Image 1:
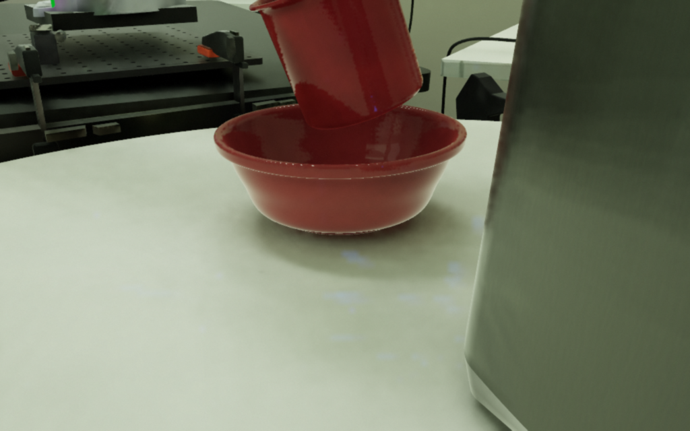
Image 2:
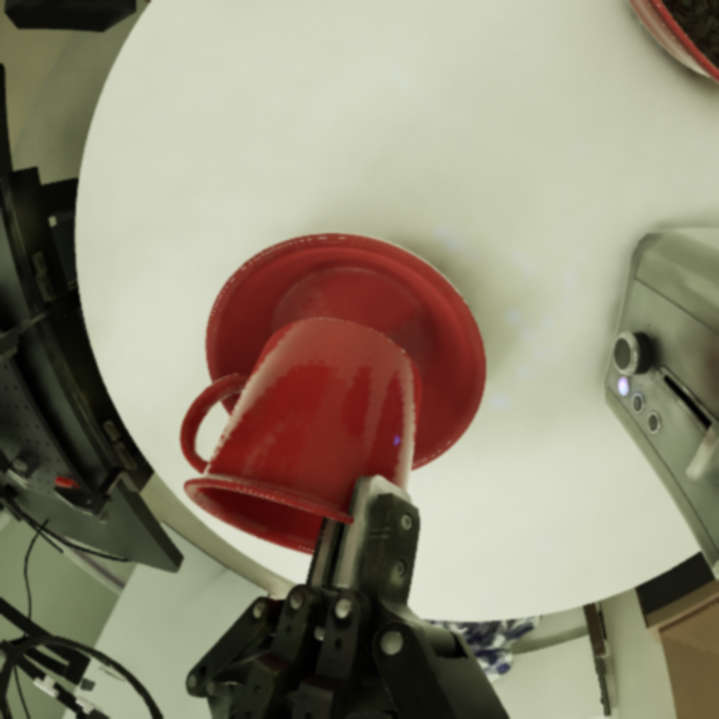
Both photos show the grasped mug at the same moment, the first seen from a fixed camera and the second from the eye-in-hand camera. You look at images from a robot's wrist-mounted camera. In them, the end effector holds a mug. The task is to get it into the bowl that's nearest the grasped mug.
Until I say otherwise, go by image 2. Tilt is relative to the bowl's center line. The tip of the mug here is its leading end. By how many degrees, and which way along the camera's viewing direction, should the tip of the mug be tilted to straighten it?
20° away from the camera
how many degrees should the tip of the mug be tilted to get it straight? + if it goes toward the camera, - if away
-20°
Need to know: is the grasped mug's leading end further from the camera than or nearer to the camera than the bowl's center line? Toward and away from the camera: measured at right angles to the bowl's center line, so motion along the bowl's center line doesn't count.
Nearer
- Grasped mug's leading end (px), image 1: [365, 103]
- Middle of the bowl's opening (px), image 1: [340, 127]
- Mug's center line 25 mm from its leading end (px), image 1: [352, 67]
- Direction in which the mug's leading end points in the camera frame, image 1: [0.34, 0.84, 0.42]
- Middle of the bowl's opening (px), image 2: [337, 382]
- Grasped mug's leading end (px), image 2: [342, 374]
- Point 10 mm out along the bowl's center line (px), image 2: [333, 392]
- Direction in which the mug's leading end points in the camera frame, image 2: [0.21, -0.75, 0.63]
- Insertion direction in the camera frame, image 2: [0.14, -0.50, 0.86]
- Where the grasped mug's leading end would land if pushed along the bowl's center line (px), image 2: [347, 359]
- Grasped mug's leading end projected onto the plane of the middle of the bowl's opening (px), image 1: [365, 126]
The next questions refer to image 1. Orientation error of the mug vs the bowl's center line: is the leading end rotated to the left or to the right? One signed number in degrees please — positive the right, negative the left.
19
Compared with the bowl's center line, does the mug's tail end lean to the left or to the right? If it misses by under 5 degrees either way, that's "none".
Left
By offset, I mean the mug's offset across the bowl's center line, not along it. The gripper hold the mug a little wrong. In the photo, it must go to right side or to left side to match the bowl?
Left side
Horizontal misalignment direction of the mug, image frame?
right
